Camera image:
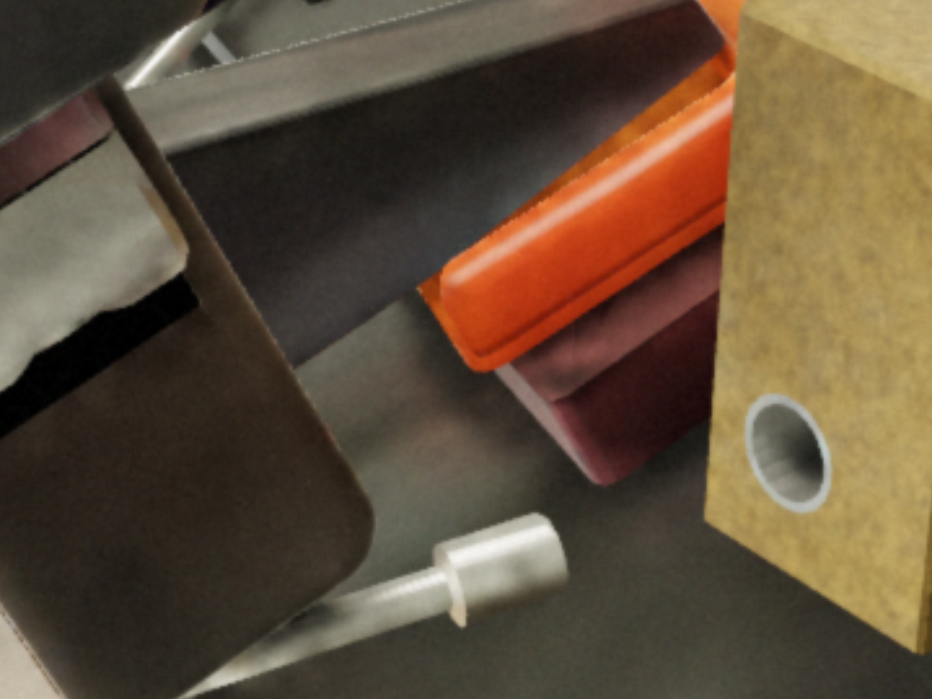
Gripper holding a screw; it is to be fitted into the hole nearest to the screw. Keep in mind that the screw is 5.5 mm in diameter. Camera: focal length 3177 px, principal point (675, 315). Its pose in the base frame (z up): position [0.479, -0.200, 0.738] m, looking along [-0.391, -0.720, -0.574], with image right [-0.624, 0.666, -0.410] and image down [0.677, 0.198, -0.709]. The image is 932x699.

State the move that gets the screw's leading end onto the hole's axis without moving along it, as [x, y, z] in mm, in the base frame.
[-0.1, 0.4, 0.1]
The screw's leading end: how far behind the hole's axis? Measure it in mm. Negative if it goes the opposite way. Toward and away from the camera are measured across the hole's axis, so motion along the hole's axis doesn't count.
0
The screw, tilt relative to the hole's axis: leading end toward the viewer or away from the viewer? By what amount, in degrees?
Toward, 18°
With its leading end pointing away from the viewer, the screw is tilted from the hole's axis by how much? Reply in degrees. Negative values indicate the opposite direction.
-18
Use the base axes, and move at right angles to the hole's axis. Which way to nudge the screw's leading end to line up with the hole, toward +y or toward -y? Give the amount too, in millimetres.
0 mm
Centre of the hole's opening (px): (787, 453)
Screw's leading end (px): (552, 552)
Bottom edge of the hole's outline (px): (808, 501)
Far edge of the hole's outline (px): (757, 465)
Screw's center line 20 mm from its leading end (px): (260, 648)
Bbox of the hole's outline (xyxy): [751, 403, 824, 502]
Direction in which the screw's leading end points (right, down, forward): [0.90, -0.28, 0.32]
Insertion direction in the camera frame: [0.74, -0.28, 0.61]
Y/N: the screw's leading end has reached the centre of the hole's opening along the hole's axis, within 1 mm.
No
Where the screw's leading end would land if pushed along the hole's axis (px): (783, 453)
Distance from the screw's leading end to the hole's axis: 0 mm
